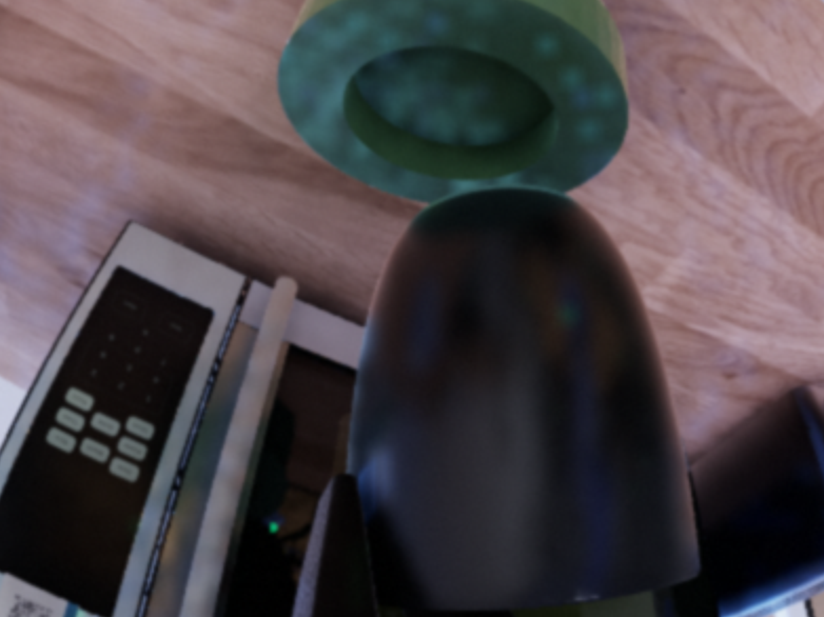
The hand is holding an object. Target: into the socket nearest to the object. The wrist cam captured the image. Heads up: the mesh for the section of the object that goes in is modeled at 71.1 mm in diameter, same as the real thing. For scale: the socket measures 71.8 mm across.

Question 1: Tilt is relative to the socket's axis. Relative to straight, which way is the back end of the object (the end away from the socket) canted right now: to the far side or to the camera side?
Camera side
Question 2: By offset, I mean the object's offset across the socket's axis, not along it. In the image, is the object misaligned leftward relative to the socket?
No
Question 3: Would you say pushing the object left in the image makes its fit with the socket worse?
No
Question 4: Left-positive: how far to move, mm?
20.9 mm
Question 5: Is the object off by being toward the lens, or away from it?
Away from the lens, 2.4 mm.
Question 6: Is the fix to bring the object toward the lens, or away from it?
Toward the lens, 2.4 mm.
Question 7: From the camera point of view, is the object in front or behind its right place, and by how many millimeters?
Behind, 2.4 mm
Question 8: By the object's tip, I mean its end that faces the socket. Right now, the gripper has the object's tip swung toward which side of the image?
Left
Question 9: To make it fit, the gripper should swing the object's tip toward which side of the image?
Right
